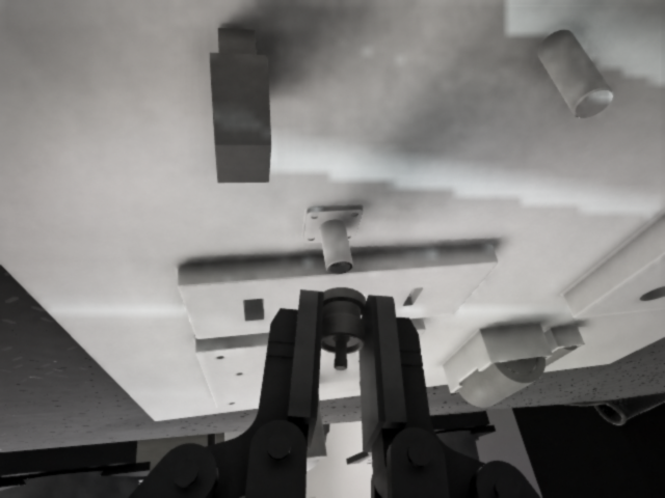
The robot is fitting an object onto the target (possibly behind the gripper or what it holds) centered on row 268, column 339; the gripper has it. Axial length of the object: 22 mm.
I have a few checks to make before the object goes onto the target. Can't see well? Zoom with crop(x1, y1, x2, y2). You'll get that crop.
crop(250, 230, 420, 400)
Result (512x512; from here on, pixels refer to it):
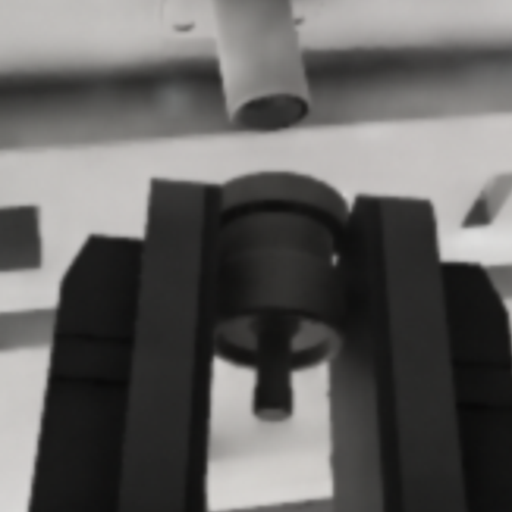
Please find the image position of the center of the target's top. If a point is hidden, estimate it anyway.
(270, 113)
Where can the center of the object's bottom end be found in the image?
(276, 208)
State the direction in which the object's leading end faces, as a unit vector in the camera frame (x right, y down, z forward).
[0.03, -0.79, 0.61]
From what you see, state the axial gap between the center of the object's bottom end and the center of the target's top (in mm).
7 mm
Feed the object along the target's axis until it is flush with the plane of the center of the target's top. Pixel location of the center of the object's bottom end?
(265, 146)
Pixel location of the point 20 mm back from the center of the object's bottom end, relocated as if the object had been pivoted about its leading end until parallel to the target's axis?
(310, 399)
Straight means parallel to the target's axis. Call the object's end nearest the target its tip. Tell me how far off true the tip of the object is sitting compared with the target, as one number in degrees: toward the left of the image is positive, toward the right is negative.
-9°
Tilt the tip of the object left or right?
Left
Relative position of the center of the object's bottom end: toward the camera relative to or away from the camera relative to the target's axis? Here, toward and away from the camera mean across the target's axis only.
away
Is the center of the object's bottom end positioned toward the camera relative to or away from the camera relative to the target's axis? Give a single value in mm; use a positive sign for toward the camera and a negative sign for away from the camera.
-7
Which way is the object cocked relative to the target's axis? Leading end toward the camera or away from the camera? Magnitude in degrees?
away, 8 deg
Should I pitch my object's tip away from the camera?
No.
